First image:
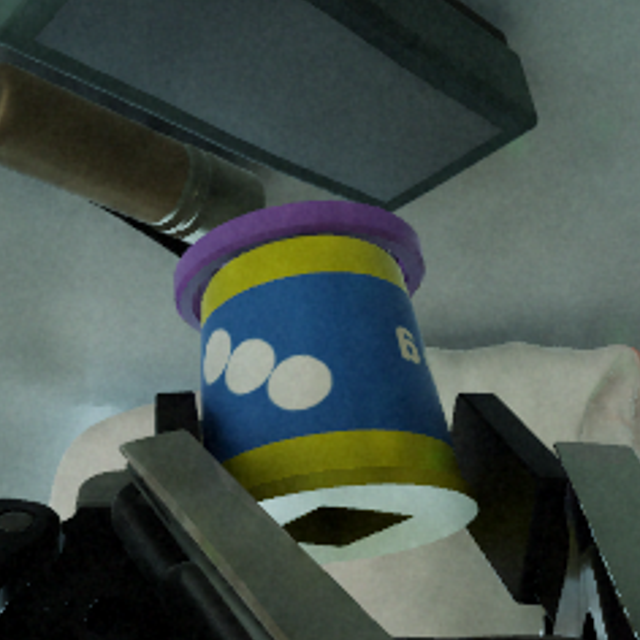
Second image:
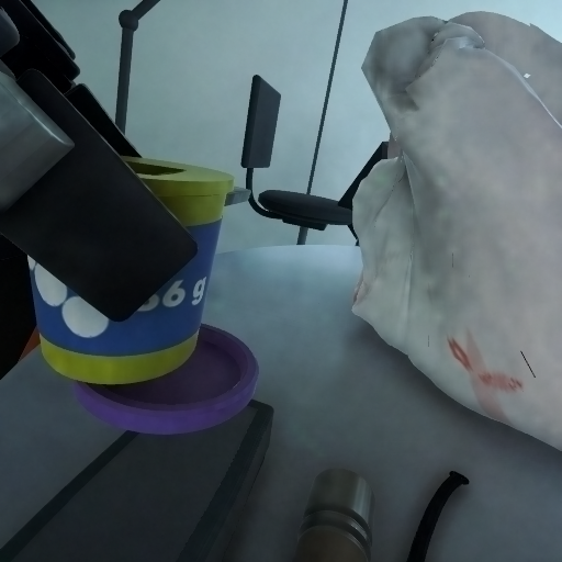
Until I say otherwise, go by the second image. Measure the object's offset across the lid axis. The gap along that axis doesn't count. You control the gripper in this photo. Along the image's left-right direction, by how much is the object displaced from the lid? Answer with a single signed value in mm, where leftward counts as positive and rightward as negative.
+12.8 mm

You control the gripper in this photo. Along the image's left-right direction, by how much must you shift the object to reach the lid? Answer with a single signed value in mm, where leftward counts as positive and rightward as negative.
-12.8 mm

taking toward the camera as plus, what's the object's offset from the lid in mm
+3.2 mm

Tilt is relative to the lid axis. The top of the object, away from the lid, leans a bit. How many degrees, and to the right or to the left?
2° to the left

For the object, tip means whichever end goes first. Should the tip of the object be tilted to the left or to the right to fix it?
The tip should be tilted to the left.

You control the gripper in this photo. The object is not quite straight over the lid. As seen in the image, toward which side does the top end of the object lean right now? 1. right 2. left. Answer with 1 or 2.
2
